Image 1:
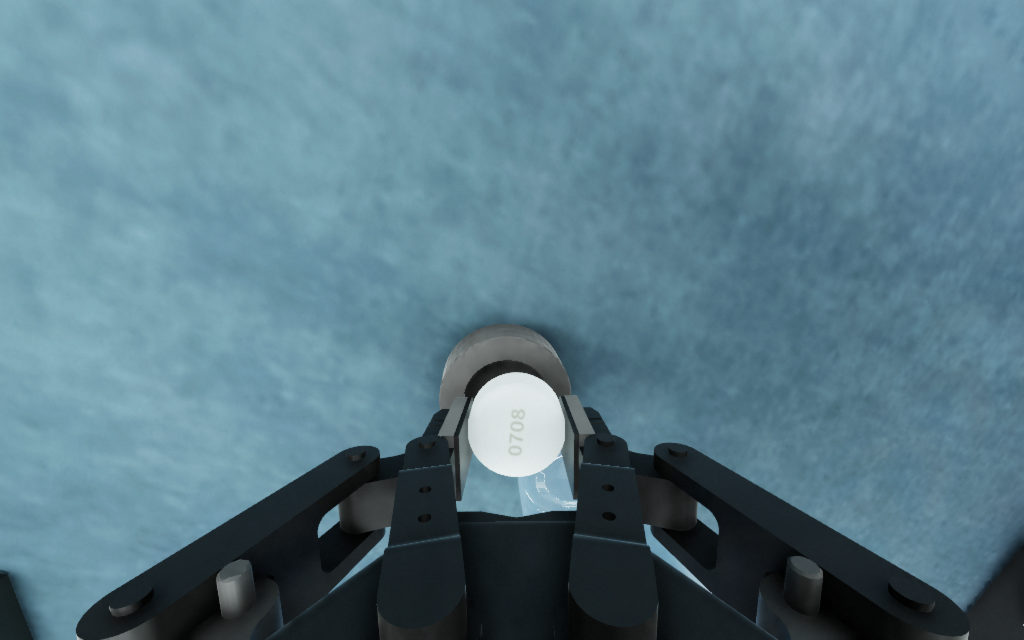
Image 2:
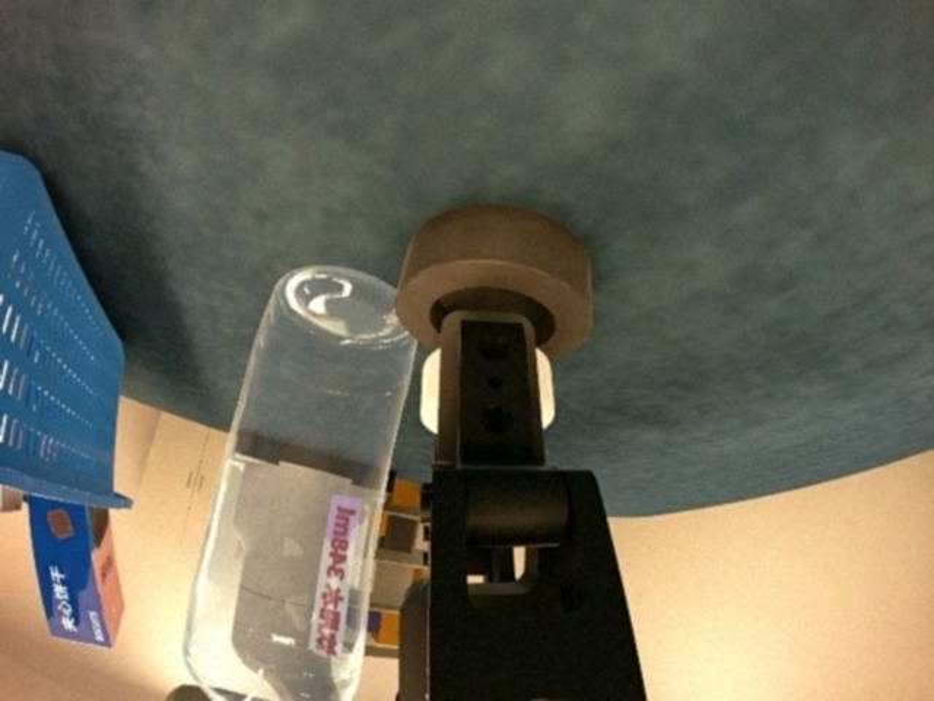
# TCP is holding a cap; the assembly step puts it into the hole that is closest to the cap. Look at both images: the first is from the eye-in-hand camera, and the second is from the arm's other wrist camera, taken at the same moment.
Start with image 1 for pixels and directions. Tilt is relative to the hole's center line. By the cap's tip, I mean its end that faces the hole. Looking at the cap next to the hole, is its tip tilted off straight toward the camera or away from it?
Its tip is tilted off away from the camera.
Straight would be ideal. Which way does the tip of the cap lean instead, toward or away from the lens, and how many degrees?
Away from the lens, 7°
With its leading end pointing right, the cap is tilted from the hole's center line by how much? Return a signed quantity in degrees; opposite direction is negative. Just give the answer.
4
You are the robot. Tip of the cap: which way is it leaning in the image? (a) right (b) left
a
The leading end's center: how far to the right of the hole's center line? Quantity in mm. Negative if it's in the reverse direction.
3
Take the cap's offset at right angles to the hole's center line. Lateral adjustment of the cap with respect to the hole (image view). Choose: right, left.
Left
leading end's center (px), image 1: (516, 414)
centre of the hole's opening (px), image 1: (506, 399)
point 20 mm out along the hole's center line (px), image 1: (510, 424)
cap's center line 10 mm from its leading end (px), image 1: (516, 424)
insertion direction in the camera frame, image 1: [-0.09, -0.27, 0.96]
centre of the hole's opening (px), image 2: (491, 324)
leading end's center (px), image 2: (486, 368)
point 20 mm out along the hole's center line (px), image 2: (484, 387)
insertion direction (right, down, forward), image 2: [0.12, -0.88, 0.45]
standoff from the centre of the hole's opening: 13 mm
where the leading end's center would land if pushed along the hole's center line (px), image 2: (491, 329)
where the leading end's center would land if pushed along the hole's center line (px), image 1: (513, 399)
